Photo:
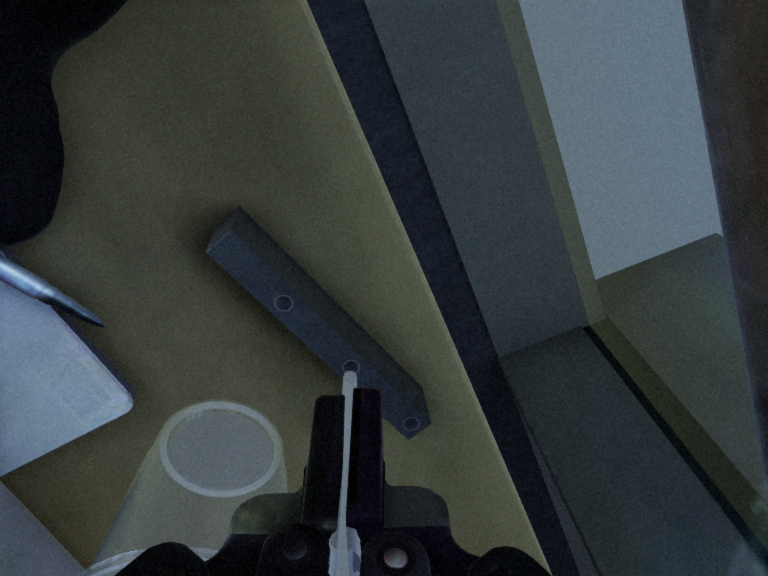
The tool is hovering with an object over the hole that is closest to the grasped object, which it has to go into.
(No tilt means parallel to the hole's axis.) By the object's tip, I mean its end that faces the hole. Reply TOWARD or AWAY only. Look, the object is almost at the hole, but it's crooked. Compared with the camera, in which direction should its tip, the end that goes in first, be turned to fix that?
TOWARD
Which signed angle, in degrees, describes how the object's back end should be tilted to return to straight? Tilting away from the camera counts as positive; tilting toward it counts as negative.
+23°
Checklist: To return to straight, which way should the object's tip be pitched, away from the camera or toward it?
The tip should be pitched 23° toward the camera.
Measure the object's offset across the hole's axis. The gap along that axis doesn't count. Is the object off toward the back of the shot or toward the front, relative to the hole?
Toward the back
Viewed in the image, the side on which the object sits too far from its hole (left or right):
Left
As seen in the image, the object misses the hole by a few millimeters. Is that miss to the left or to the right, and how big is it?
To the left, 0.8 mm
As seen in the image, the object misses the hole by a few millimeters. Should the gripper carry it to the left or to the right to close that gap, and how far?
To the right, 0.8 mm
